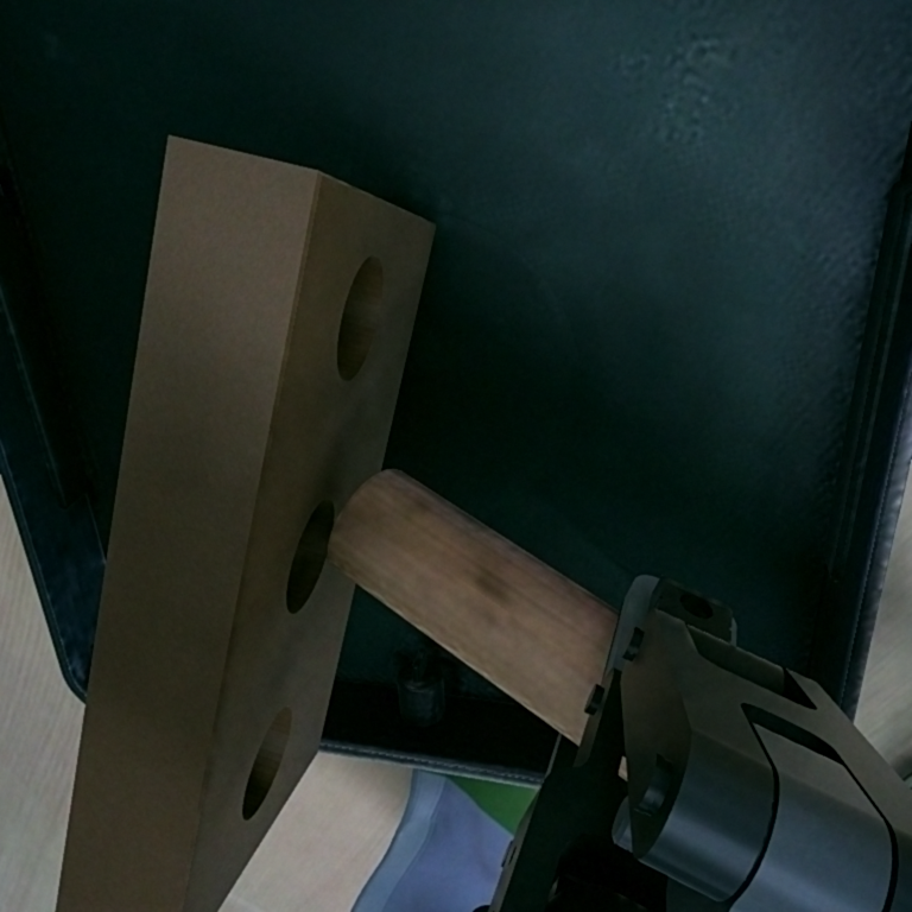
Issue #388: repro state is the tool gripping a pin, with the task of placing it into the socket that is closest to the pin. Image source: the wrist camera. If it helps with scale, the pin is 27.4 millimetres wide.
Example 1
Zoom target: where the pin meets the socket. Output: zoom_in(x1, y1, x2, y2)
zoom_in(170, 210, 700, 740)
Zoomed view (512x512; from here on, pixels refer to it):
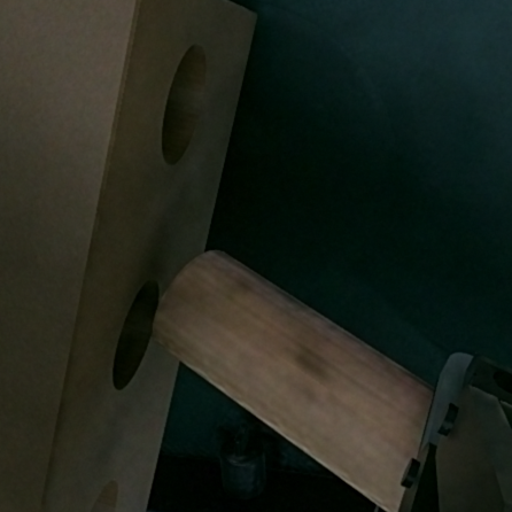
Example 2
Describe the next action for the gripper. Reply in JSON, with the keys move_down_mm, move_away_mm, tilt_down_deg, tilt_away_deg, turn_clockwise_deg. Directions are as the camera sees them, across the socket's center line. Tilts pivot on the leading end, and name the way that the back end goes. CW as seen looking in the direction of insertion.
{"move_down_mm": 12.6, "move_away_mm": 7.6, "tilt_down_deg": -17, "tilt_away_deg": 13, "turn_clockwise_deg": 0}
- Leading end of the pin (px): (188, 296)
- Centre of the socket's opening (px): (137, 334)
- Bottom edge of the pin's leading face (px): (158, 343)
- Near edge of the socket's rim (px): (121, 331)
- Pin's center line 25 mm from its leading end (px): (269, 351)
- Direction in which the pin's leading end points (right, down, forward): [-0.79, -0.49, 0.36]
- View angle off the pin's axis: 66 deg
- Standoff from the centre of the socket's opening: 12 mm
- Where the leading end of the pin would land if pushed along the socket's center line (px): (144, 283)
